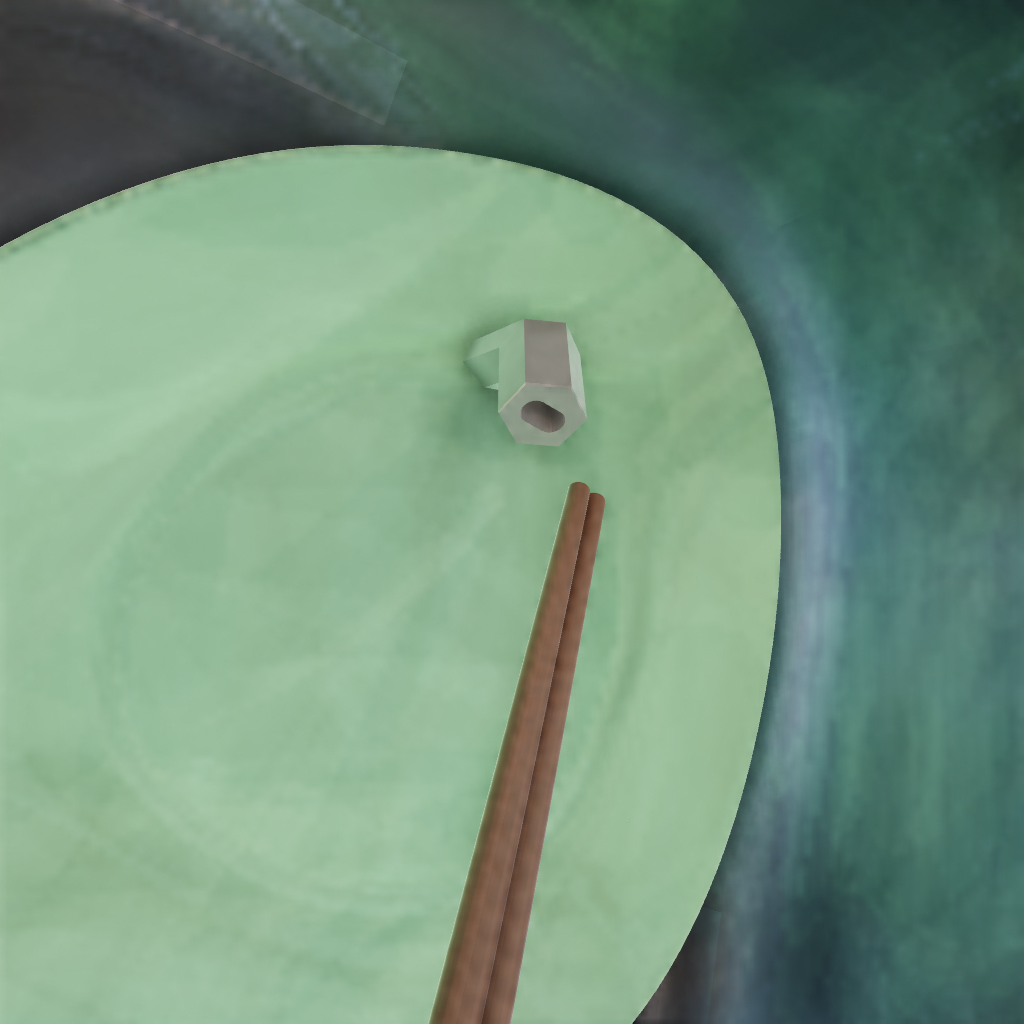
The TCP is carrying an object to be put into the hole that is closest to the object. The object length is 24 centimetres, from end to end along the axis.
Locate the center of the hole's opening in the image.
[542, 416]

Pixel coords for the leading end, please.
[587, 492]

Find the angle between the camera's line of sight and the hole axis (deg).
41°

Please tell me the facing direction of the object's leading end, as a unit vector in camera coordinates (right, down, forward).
[0.23, -0.76, 0.60]

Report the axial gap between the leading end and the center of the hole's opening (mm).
24.5 mm

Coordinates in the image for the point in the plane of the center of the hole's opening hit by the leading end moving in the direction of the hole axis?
[579, 405]

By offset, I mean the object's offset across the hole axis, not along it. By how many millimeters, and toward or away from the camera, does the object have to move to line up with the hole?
2.3 mm away from the camera.

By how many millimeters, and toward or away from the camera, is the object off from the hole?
2.3 mm toward the camera.

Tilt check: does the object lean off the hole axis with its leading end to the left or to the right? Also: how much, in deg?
Right, 14°

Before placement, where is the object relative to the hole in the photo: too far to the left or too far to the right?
It's too far to the right.

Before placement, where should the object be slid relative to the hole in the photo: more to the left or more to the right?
It should be slid more to the left.

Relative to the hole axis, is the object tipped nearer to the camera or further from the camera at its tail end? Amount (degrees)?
Further, 2°

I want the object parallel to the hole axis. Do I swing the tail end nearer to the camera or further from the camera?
Nearer

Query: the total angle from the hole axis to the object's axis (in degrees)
14°
